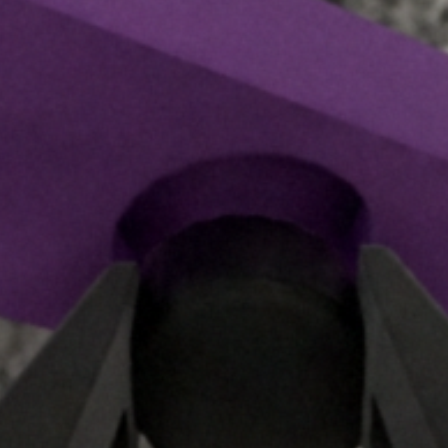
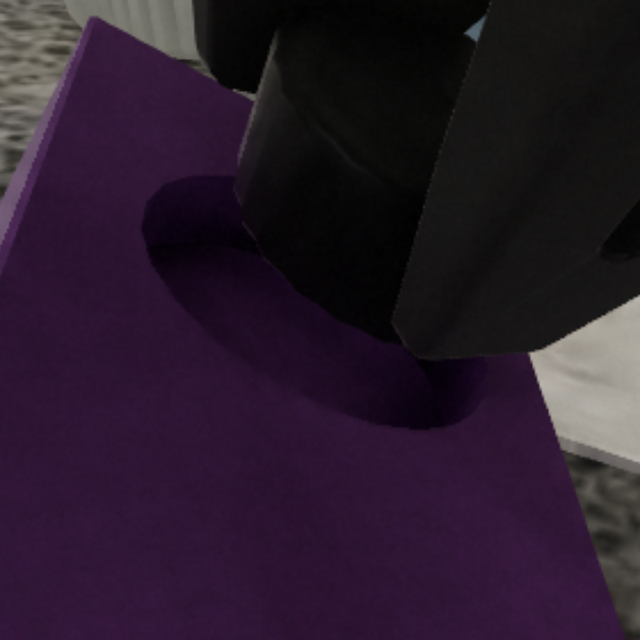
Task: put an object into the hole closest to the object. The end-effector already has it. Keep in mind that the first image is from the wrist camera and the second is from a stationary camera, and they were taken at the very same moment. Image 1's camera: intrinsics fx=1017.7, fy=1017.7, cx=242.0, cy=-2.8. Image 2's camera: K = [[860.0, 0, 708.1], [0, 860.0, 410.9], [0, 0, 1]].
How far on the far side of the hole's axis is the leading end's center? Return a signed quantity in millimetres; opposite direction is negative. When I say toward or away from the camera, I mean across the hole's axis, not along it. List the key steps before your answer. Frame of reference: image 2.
Image 2: leading end at (399, 235), hole at (337, 296)
Image 1: leading end at (247, 311), hole at (244, 249)
Let g be the gap along the axis, d the offset away from image 2's camera, and s the offset to the right in image 2
s ≈ 1.3 mm
In image 2 it looks 7.2 mm out along the axis: 0.88 g + 0.48 d = 7.2
In image 1 it looks -0.6 mm across the axis (right is positive): 0.58 d - 0.82 s = -0.6
Solving: g = 7.7 mm, d = 0.8 mm
Answer: 0.8

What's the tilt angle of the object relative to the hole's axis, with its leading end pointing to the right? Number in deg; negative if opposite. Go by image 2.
5

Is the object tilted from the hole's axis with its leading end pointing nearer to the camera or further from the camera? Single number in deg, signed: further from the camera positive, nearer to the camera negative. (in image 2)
14

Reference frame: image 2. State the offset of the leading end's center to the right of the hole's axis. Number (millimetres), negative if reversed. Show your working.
Leading end at (399, 235), hole at (337, 296)
Gap along the axis ≈ 7.7 mm
Pushed straight in, it lands at (353, 301)
Its miss has a component of 16.6 px to the right
Scale that way ≈ 12.36 px/mm
Offset = 16.6 / 12.36 = 1.3 mm
Answer: 1.3
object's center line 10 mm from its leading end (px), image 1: (248, 372)
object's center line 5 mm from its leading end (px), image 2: (423, 193)
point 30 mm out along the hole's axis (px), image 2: (536, 6)
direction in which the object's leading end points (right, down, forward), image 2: [-0.59, 0.58, 0.56]
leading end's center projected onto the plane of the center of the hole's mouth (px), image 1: (241, 259)

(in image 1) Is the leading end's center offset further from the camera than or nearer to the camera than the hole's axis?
further

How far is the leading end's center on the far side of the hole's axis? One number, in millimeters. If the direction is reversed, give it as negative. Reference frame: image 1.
1.5

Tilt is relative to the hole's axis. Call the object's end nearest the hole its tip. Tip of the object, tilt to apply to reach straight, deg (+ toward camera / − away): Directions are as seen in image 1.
14°

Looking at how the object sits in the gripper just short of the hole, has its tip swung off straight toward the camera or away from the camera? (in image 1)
Its tip has swung 14° away from the camera.
